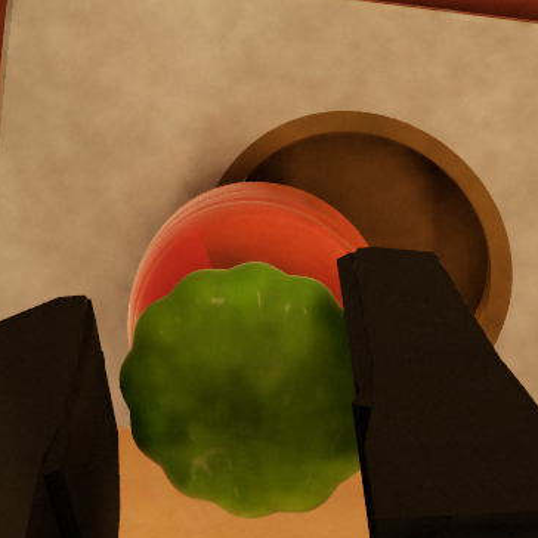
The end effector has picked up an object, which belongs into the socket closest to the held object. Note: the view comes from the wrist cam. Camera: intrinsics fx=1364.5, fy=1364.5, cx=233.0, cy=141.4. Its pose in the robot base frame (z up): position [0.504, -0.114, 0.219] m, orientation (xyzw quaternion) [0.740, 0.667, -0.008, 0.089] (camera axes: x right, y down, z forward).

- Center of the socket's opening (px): (347, 271)
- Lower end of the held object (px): (257, 307)
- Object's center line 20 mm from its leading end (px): (253, 342)
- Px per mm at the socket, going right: 6.7
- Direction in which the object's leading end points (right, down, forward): [0.05, -0.11, 0.99]
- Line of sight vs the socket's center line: 13°
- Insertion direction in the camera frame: [0.13, -0.12, 0.98]
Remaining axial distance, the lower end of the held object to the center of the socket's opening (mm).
Can't tell exactly from nearly end-on: probably 0 to 14 mm. A side view would help.
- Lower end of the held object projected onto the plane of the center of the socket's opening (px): (263, 295)
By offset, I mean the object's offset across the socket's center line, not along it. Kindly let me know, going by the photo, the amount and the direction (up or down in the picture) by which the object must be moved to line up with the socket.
Up, 4 mm
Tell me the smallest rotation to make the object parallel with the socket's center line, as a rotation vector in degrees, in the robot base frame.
[5, 0, 0]
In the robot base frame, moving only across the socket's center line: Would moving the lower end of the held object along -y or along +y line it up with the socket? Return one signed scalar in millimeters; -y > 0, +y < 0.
-13
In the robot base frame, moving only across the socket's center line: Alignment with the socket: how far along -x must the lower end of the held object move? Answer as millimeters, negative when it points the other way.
3
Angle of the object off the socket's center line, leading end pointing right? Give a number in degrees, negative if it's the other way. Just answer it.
-5
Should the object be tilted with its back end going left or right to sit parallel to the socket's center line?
Left
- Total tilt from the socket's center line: 5°
